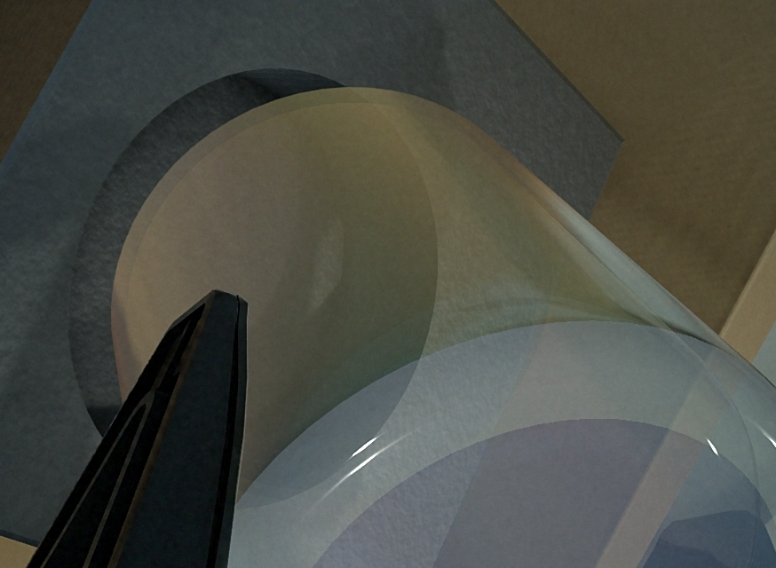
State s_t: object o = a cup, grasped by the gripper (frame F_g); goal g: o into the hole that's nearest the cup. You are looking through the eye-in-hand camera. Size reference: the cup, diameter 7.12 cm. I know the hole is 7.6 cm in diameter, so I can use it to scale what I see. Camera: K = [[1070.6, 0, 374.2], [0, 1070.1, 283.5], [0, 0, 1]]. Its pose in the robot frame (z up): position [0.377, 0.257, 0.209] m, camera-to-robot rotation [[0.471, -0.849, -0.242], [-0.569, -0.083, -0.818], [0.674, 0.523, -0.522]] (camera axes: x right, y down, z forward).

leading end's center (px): [342, 310]
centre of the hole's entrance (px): [277, 294]
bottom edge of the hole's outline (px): [213, 508]
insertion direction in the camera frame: [-0.65, -0.16, 0.74]
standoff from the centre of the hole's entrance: 18.4 mm
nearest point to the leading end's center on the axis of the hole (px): [344, 314]
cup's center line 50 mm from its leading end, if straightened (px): [595, 383]
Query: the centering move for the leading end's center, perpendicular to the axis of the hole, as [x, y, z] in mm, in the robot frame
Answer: [-0.5, -0.6, 0.4]
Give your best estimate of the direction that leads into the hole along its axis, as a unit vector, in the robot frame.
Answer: [-0.34, -0.23, -0.91]
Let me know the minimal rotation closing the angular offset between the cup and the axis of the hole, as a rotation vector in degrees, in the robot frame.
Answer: [19, 17, -11]
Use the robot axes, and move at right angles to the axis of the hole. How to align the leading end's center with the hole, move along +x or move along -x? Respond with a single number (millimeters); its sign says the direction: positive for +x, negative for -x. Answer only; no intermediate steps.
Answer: -0.5
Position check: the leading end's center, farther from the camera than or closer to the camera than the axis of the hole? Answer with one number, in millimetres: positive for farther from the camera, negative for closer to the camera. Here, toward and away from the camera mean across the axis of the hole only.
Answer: -0.7
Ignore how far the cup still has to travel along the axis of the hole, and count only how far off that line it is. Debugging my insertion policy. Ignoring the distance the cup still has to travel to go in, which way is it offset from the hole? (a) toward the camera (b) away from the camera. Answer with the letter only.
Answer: a
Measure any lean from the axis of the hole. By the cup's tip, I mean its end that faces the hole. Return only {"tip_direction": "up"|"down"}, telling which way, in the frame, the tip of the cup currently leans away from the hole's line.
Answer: {"tip_direction": "up"}
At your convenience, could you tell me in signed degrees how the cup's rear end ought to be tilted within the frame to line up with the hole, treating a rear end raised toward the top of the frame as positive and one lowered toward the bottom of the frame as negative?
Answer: +19°
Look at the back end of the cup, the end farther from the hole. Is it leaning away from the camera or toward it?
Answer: Toward it
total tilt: 27°
